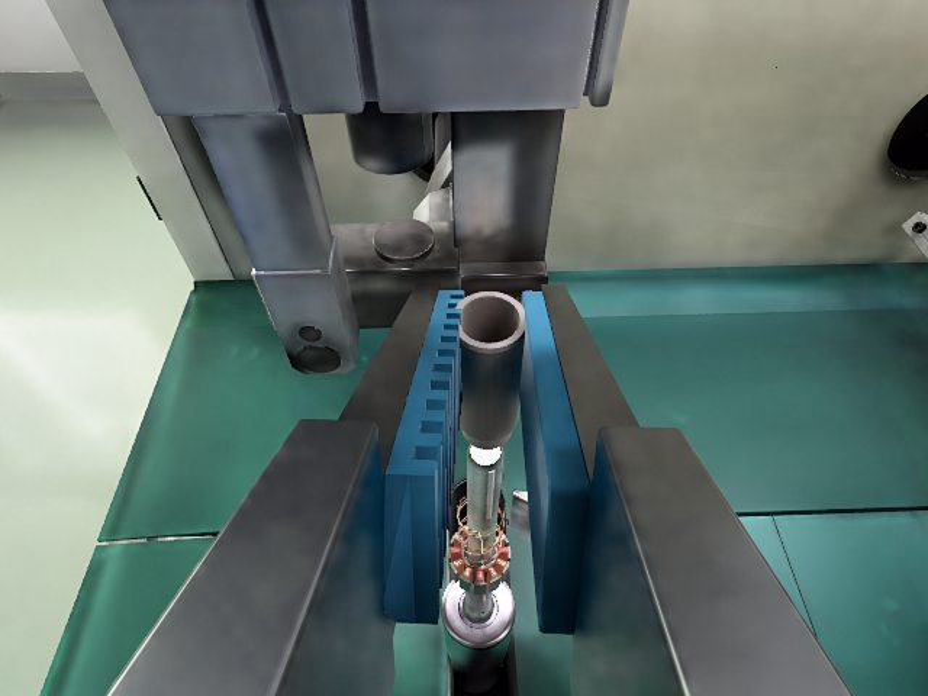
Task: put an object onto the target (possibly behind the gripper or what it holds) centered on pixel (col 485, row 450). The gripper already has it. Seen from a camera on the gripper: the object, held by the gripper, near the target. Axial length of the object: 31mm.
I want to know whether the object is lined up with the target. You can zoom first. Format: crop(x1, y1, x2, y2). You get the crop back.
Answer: crop(410, 300, 610, 500)
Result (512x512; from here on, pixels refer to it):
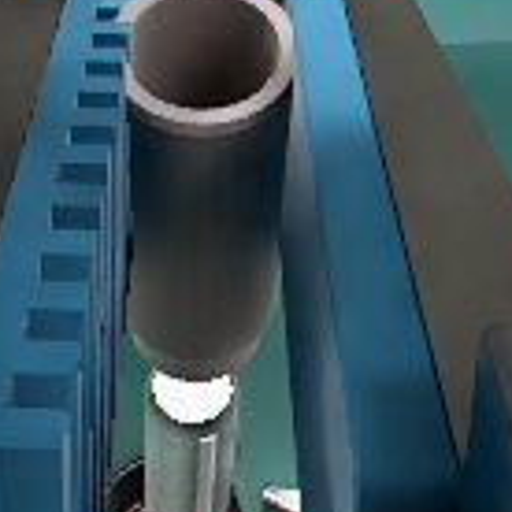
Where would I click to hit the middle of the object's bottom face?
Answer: [196, 323]
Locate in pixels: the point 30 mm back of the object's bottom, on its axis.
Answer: [201, 53]
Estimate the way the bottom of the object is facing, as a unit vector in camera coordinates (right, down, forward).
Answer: [0.02, 0.60, 0.80]
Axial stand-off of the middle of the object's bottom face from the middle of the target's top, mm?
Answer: 12.5 mm
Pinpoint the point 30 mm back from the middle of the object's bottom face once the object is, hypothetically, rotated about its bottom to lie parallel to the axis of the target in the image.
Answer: [209, 40]
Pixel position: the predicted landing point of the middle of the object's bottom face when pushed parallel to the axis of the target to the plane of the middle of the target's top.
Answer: [192, 406]
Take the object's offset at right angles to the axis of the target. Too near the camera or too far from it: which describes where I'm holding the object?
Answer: Too near the camera.
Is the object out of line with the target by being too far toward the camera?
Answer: Yes
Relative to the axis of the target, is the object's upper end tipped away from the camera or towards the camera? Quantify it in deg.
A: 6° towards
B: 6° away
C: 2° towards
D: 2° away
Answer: C
